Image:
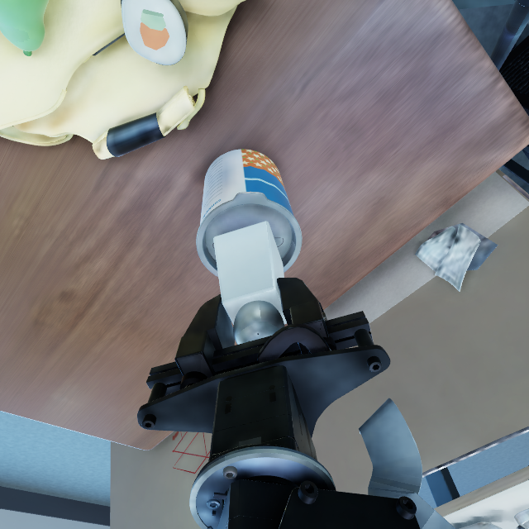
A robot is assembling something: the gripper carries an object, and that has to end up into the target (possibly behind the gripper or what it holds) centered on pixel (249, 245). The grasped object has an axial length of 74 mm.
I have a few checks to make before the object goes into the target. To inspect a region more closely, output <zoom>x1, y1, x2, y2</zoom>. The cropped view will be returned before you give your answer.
<zoom>90, 160, 340, 410</zoom>
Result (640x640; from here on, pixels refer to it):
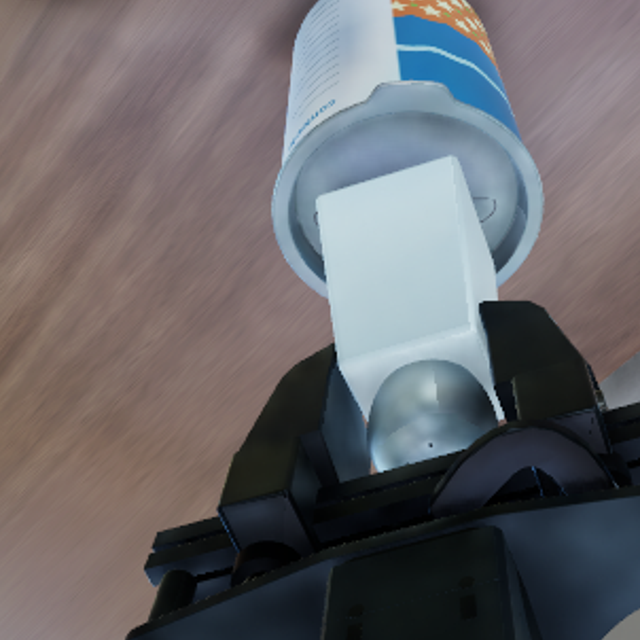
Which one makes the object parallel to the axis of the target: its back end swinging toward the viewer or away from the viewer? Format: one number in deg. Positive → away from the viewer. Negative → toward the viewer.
0
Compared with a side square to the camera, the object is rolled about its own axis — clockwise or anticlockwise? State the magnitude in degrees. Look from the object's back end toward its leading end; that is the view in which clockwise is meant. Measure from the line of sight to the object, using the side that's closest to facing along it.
12° anticlockwise
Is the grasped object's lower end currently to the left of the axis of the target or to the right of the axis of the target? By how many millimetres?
0.6 mm left
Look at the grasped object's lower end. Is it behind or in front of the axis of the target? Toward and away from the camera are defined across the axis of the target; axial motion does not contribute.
Behind
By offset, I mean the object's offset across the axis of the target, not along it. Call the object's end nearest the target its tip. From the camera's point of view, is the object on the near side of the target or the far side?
The far side.
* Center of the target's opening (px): [409, 217]
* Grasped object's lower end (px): [408, 231]
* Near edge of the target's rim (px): [400, 113]
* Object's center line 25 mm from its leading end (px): [416, 297]
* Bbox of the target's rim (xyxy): [289, 113, 527, 307]
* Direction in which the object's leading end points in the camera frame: [-0.10, -0.62, 0.78]
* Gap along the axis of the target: 2.1 mm
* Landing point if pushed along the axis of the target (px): [407, 226]
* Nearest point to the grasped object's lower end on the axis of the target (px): [409, 222]
